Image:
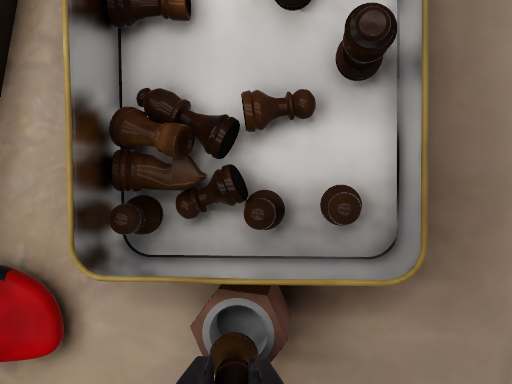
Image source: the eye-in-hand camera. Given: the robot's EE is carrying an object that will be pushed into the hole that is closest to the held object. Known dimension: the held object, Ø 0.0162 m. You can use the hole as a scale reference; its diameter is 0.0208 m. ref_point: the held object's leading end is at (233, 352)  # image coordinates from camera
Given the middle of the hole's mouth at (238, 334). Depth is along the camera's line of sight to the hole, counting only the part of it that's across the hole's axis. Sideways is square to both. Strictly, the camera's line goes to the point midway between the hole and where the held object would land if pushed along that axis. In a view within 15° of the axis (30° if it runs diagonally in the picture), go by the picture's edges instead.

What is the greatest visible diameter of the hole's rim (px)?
59 px

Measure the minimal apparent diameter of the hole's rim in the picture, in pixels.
56 px

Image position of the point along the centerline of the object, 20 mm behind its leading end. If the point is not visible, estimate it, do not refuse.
(234, 377)

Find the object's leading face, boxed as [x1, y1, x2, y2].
[210, 329, 257, 375]

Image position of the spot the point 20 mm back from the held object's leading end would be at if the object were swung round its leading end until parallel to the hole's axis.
(223, 377)

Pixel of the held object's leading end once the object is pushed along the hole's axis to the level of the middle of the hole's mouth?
(237, 343)

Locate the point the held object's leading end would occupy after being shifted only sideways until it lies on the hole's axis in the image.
(234, 342)

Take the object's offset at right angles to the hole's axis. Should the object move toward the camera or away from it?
toward

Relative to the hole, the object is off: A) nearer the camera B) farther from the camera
B
